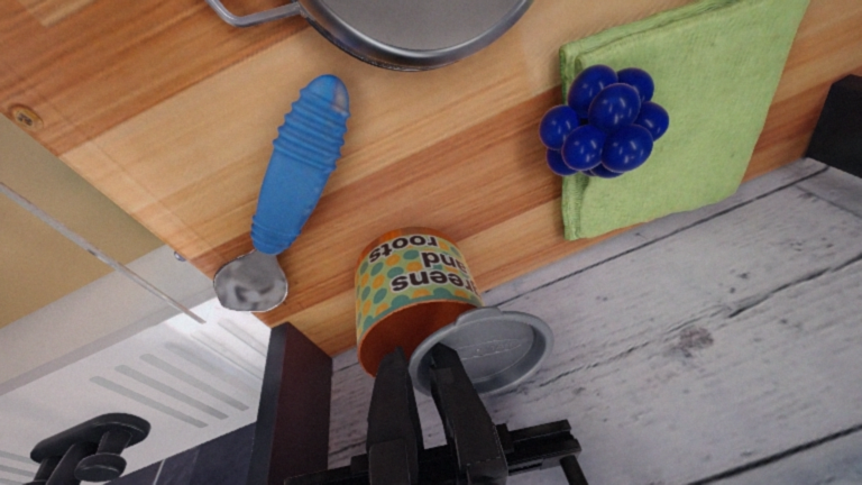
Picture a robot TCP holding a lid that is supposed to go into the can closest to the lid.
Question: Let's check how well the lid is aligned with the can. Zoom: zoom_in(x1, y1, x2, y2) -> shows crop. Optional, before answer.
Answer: zoom_in(310, 125, 670, 485)
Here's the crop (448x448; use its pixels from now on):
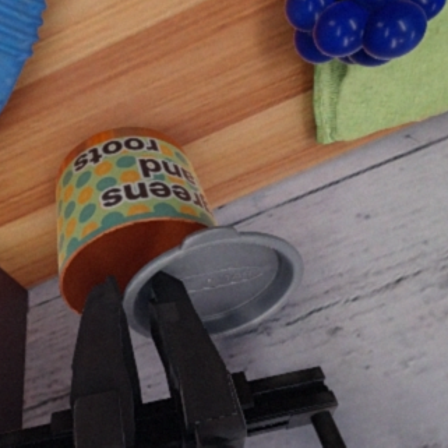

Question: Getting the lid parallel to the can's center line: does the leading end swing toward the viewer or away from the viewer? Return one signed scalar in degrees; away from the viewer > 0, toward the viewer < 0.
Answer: 1

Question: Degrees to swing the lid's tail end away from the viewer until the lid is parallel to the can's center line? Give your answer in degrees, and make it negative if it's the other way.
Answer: -1

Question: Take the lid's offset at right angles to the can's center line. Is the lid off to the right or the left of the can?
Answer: It's off to the right.

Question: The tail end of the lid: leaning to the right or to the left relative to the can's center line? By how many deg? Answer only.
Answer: Left, 1°
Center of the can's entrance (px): (147, 277)
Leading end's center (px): (209, 279)
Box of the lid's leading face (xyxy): [136, 231, 280, 319]
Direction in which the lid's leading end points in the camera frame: [-0.17, -0.63, 0.76]
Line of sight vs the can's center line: 56°
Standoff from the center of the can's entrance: 5.6 mm
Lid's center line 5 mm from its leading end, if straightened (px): (213, 291)
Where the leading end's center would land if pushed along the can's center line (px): (204, 266)
